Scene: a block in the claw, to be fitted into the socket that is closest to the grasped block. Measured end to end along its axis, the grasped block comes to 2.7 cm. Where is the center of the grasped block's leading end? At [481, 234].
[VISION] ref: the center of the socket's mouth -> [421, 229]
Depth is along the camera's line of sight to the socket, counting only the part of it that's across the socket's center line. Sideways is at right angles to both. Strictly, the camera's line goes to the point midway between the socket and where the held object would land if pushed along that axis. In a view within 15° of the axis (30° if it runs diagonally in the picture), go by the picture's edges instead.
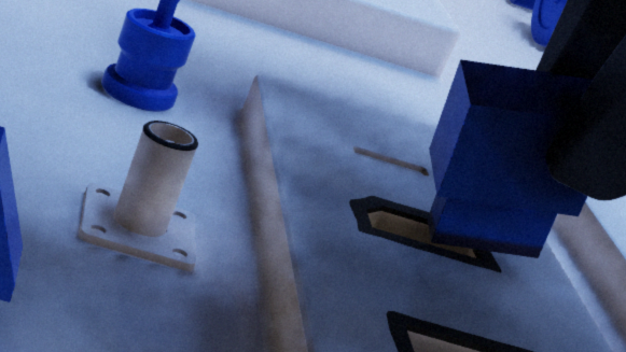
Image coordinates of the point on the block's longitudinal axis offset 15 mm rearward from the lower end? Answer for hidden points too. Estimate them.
[511, 157]
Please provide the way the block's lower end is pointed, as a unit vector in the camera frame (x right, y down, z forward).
[-0.10, 0.75, 0.65]
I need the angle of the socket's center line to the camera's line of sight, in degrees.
69.1
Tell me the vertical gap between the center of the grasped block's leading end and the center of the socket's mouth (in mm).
3.0
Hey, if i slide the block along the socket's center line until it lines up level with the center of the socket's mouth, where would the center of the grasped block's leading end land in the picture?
[472, 250]
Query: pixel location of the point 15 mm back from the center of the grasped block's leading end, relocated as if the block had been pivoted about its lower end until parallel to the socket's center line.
[523, 150]
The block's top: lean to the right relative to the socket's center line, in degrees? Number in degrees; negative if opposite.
-4.5
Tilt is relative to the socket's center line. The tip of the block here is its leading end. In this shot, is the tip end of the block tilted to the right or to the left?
It's tilted to the right.
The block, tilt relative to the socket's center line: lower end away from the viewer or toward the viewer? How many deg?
15.5 degrees away
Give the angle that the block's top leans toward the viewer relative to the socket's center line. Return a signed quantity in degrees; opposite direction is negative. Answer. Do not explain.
15.5
